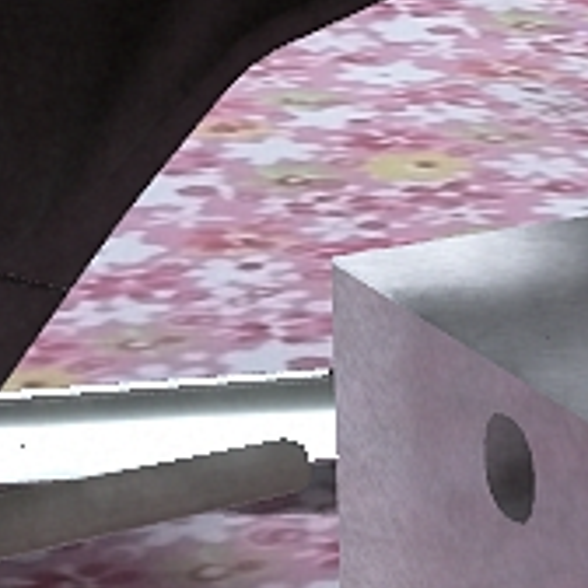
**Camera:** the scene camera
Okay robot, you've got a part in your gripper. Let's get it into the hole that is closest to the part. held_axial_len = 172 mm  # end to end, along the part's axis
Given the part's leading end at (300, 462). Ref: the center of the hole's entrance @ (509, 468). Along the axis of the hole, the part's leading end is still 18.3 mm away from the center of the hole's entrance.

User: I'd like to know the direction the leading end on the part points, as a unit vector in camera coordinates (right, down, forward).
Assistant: [0.87, -0.20, 0.46]
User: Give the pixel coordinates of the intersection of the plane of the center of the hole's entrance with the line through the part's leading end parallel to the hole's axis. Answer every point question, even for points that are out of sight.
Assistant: (498, 425)
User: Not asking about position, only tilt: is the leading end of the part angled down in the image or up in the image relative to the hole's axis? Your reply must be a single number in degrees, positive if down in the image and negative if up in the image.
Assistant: -1
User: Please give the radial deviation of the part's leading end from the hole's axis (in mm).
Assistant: 3.7 mm
